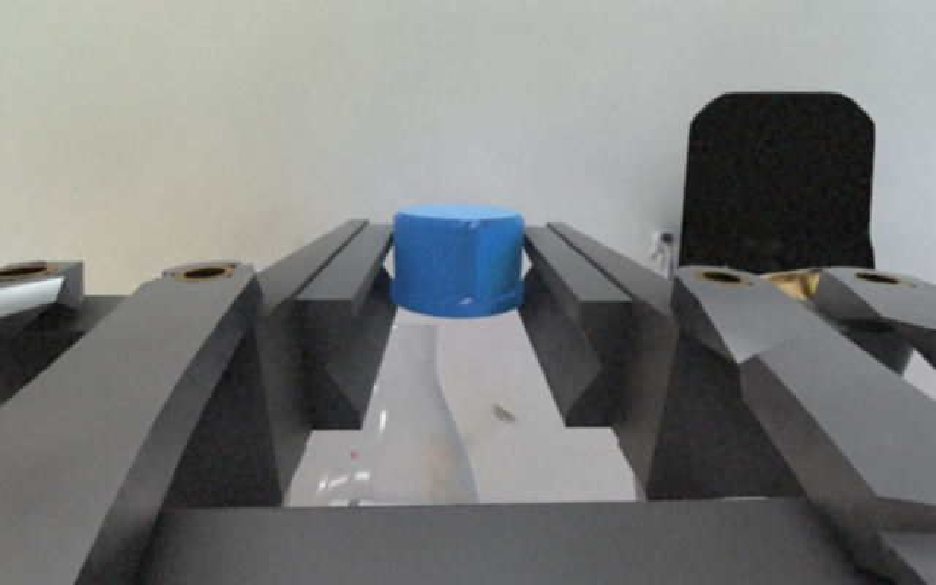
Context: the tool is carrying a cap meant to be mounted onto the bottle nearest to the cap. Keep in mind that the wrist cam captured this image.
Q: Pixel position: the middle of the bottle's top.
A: (388, 322)
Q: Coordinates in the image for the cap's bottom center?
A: (457, 294)
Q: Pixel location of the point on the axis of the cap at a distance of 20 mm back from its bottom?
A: (459, 214)
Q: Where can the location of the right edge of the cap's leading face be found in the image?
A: (521, 294)
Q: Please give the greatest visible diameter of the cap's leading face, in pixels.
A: 132 px
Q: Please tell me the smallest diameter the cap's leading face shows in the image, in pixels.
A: 42 px
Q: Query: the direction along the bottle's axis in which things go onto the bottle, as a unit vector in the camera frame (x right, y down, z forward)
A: [-0.07, 1.00, -0.01]
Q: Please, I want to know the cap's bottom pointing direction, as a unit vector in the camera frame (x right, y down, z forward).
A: [-0.03, 0.95, 0.31]
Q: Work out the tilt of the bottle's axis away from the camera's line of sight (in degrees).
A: 86.1°
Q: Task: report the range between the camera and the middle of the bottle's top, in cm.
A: 11.4 cm
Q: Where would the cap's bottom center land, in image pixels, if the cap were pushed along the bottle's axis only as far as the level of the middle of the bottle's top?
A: (454, 328)
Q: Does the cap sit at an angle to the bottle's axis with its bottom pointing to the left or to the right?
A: Right
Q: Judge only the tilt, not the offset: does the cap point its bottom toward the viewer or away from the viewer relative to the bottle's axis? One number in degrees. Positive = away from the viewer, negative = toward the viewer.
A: 18.6
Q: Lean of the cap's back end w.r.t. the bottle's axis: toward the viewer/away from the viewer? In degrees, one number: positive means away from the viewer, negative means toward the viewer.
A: -18.6
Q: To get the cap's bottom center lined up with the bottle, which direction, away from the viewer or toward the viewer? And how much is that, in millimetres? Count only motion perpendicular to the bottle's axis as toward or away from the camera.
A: Hard to tell from this view: somewhere between 1.0 mm toward and 15.0 mm away. I'd look again from closer, or from another side.
